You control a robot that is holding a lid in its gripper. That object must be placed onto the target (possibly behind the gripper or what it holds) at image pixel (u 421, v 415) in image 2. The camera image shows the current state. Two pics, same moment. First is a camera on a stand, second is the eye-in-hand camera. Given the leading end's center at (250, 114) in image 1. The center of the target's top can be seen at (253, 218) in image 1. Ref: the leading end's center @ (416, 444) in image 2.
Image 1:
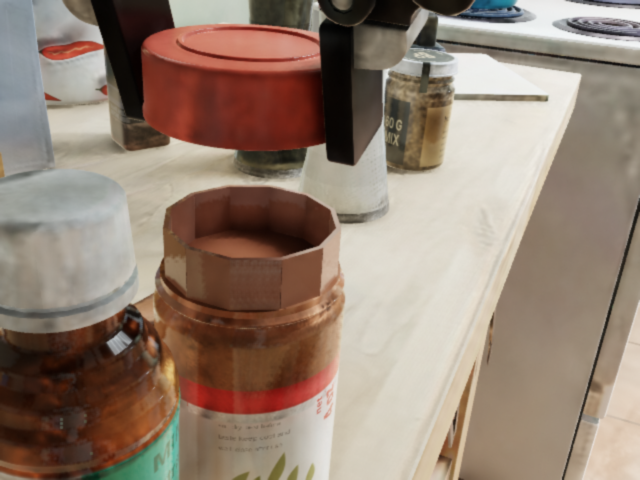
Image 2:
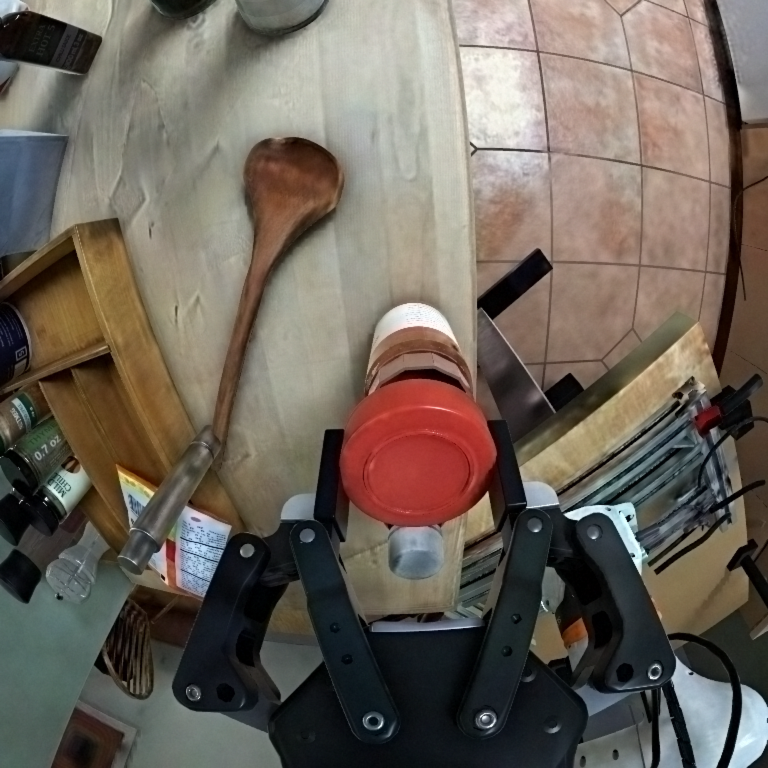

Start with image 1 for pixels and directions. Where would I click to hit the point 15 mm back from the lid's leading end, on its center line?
(251, 58)
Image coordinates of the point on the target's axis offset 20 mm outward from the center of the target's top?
(254, 150)
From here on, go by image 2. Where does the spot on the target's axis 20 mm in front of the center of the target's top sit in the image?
(424, 440)
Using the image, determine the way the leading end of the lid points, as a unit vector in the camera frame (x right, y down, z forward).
[0.02, -0.45, 0.89]
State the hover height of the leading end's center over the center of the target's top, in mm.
28.0 mm
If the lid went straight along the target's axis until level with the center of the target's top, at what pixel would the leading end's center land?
(413, 407)
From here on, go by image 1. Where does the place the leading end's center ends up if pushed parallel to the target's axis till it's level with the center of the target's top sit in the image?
(249, 210)
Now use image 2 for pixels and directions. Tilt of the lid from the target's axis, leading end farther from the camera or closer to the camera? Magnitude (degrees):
closer, 0.5°
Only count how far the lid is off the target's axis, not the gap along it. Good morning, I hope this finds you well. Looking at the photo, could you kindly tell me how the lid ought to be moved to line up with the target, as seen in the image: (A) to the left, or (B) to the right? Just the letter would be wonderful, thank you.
B
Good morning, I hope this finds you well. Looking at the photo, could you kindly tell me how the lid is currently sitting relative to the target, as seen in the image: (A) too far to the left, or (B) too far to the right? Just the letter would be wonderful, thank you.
A
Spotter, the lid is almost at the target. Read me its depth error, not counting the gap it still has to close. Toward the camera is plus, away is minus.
+4.4 mm
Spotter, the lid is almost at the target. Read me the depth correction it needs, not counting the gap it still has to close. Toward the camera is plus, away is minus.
-4.4 mm
